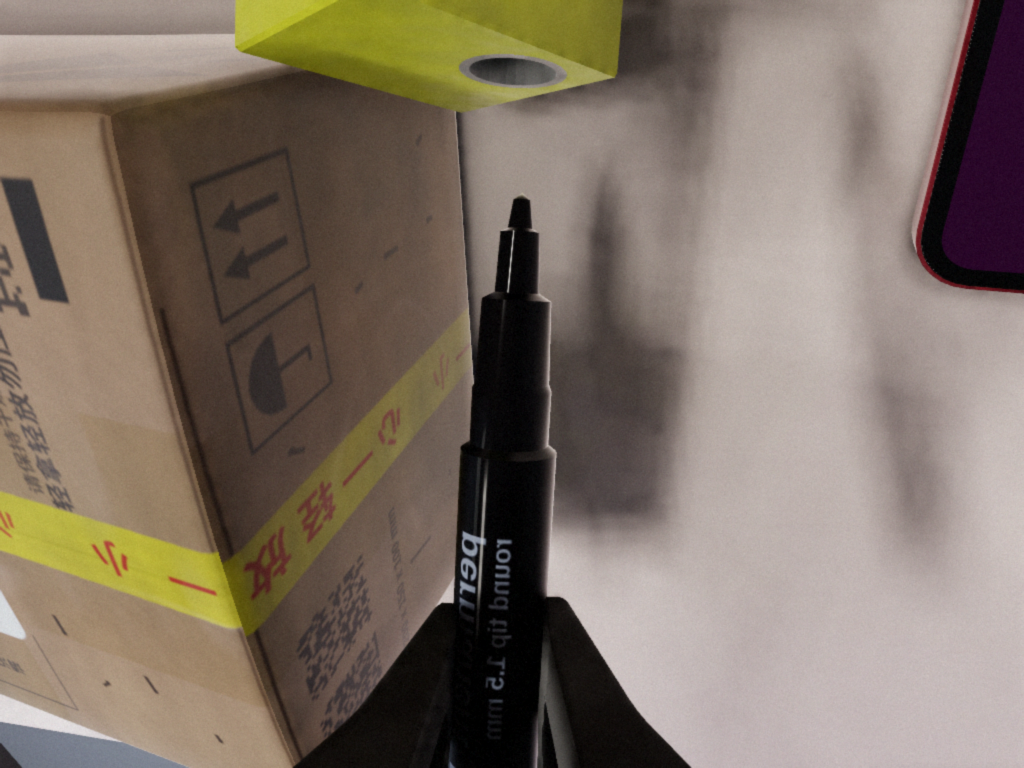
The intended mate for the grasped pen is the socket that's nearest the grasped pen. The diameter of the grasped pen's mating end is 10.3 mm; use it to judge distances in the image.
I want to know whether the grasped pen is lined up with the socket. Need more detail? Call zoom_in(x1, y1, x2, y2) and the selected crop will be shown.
zoom_in(240, 10, 730, 500)
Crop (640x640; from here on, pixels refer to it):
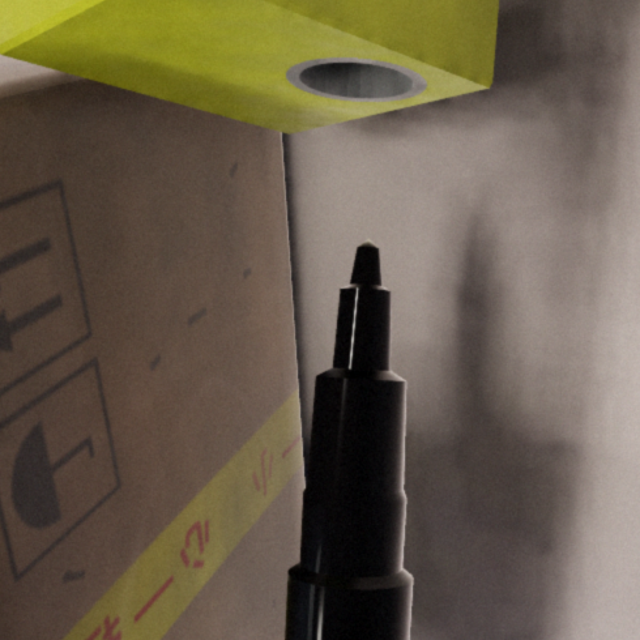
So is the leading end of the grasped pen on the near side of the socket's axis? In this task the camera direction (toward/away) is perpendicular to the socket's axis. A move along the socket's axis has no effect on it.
Yes
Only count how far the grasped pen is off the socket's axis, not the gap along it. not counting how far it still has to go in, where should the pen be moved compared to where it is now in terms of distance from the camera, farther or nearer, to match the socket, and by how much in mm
farther, 3.4 mm
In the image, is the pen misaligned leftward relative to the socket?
No
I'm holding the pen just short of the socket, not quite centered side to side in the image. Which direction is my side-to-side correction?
Leftward.
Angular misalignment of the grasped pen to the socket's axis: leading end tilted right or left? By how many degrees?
Left, 1 degree
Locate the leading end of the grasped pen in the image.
[368, 238]
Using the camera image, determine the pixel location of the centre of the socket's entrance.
[356, 81]
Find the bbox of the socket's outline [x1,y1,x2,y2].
[299, 62, 413, 98]
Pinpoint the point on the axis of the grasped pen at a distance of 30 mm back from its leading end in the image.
[353, 513]
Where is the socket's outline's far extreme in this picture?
[356, 98]
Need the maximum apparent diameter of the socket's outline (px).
114 px
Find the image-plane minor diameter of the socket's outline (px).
35 px
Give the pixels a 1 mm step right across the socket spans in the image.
9.2
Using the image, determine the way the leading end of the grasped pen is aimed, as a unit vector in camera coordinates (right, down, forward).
[0.05, -0.99, -0.13]
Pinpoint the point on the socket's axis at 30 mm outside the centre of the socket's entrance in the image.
[339, 358]
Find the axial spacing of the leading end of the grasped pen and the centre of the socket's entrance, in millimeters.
17.0 mm
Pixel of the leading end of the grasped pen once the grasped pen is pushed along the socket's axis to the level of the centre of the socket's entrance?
[379, 73]
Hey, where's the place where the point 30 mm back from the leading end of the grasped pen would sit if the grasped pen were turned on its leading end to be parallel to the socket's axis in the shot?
[350, 513]
